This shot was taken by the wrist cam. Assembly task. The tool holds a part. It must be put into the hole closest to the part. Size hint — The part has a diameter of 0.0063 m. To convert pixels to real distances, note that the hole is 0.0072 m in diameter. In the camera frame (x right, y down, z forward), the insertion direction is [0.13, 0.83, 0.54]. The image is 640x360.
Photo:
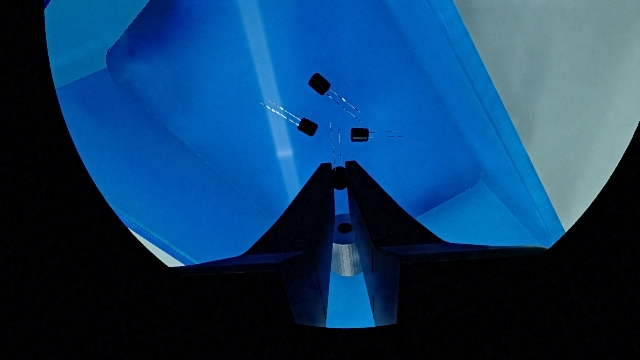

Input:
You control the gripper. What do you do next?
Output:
Swing the part's rear end 4 deg to the far side, pivoting on its leading end. Move the part 2.2 mm to the far side. Then push it straight in.
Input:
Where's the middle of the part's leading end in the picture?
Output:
(340, 185)
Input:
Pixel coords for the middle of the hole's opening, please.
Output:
(344, 228)
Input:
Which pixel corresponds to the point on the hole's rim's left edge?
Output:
(337, 228)
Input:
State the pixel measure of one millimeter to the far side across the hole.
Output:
1.5
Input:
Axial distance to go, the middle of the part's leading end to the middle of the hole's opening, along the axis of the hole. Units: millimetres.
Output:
25.3 mm
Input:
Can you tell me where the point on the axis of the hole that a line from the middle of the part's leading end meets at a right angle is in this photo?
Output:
(339, 182)
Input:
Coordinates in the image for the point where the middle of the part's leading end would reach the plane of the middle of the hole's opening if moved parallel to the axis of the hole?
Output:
(345, 231)
